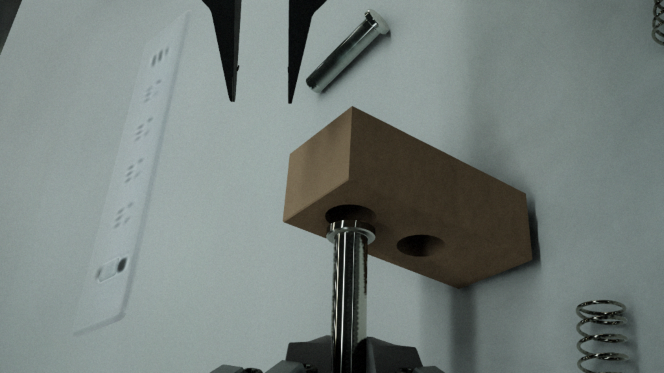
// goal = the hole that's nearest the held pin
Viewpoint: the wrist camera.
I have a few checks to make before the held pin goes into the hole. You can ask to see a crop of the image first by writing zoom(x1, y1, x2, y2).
zoom(250, 133, 490, 373)
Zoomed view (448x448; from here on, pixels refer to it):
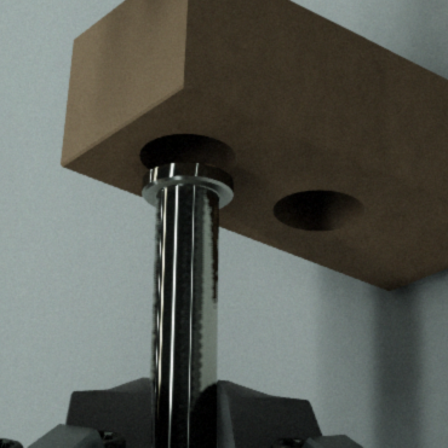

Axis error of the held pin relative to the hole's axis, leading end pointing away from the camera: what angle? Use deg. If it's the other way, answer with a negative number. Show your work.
If it were straight, the held pin would be seen about 62° from end-on
It's seen about 66° from end-on
Its rear end leans 66 - 62 = 4° away from the camera, so its leading end points towards the camera
Answer: -4

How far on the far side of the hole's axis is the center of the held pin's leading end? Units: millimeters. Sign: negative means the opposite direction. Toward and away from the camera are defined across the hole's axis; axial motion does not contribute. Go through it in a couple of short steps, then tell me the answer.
Leading end at [187, 179], hole at [188, 158]
Gap along the axis ≈ 2.4 mm
Pushed straight in, it lands at [188, 168]
Its miss has a component of 10.0 px away from the camera
Scale that way ≈ 2.55 px/mm
Offset = 10.0 / 2.55 = 3.9 mm
Answer: 3.9
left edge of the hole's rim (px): [139, 155]
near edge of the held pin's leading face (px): [188, 160]
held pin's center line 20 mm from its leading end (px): [185, 280]
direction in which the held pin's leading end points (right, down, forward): [0.03, -0.88, 0.46]
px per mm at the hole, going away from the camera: 2.6
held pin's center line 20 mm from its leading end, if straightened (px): [183, 278]
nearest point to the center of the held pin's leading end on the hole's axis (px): [187, 169]
